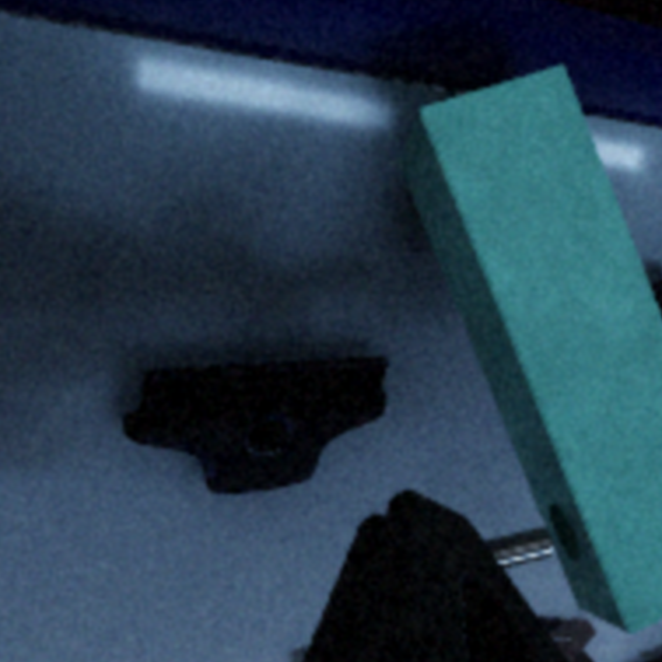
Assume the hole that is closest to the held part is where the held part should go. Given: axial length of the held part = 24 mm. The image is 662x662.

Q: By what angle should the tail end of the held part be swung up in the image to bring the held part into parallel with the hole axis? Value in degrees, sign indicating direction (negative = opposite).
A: -11.6

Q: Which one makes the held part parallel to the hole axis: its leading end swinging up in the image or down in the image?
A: up

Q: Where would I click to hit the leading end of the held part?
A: (550, 541)

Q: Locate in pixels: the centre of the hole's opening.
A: (563, 532)

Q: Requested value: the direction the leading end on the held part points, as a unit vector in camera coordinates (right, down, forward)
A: [0.96, -0.19, 0.19]

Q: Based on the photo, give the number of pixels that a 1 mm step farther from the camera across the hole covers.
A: 1.7

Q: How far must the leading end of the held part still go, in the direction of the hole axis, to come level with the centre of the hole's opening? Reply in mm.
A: 3.3 mm

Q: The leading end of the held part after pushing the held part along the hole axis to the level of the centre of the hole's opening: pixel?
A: (568, 532)

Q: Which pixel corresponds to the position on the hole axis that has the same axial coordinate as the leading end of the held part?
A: (546, 540)
